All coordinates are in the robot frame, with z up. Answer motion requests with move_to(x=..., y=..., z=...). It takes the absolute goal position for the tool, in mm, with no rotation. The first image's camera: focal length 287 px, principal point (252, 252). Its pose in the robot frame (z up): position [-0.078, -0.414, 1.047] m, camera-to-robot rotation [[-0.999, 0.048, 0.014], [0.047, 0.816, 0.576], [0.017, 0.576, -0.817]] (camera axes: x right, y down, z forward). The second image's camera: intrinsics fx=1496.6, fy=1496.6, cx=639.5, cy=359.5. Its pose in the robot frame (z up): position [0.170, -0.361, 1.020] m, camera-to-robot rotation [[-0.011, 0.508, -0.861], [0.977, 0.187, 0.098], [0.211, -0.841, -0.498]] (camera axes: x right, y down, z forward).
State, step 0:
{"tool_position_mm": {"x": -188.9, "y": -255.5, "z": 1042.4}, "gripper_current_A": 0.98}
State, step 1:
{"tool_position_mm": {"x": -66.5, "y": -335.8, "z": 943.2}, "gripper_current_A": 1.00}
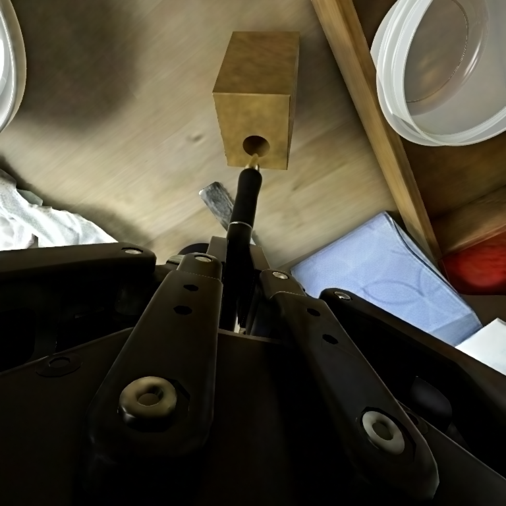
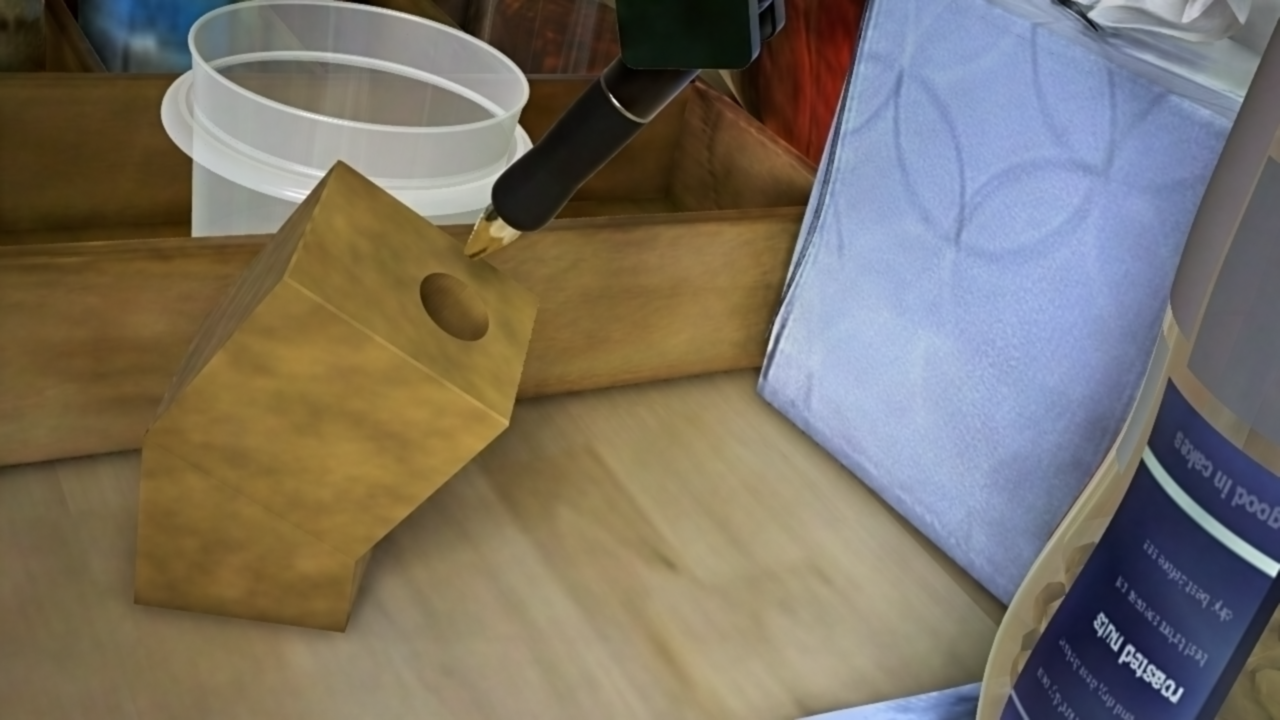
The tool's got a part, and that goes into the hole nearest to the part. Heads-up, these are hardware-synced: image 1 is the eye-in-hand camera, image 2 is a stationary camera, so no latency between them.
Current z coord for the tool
943.2
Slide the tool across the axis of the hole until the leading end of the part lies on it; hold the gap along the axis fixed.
move_to(x=-65.3, y=-331.8, z=940.8)
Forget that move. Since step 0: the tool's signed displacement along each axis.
{"x": 122.4, "y": -80.3, "z": -99.2}
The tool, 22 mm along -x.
move_to(x=-88.5, y=-335.8, z=943.2)
